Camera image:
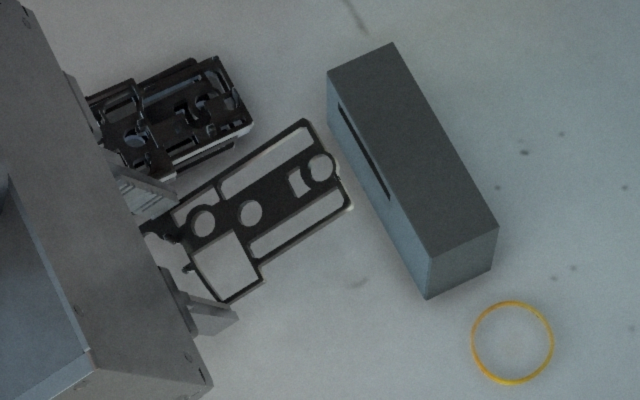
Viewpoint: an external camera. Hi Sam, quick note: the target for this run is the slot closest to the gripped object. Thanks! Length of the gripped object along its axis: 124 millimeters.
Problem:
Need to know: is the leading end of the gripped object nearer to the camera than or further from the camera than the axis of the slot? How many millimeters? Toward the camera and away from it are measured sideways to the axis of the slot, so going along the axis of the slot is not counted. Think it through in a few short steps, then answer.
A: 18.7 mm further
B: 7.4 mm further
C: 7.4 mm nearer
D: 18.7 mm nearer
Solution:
Leading end at (335, 157), slot at (363, 150)
Gap along the axis ≈ 14.5 mm
Pushed straight in, it lands at (371, 141)
Its miss has a component of 10.5 px nearer to the camera
Scale that way ≈ 0.56 px/mm
Offset = 10.5 / 0.56 = 18.7 mm
Answer: D
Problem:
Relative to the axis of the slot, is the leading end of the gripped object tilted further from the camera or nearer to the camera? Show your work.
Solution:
If it were straight, the gripped object would be seen about 79° from end-on
It's seen about 101° from end-on
Its rear end leans 101 - 79 = 22° further from the camera, so its leading end points nearer to the camera
Answer: nearer
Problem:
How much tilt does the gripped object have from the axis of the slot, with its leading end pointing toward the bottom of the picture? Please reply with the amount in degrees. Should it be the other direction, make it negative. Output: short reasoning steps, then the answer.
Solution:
Leading end at (335, 157)
50 mm back along its center line: (221, 231)
If it were straight, that would be at (208, 215)
The difference has a component of 20.0 px toward the bottom of the picture
At about 2.8 px/mm, that's 20.0 / 2.8 = 7.1 mm
Its rear end leans asin(7.1 / 50) = 8° that way, so its leading end points toward the top of the picture
Answer: -8
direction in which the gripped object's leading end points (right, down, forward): [0.82, -0.53, -0.22]
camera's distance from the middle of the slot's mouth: 71.0 cm
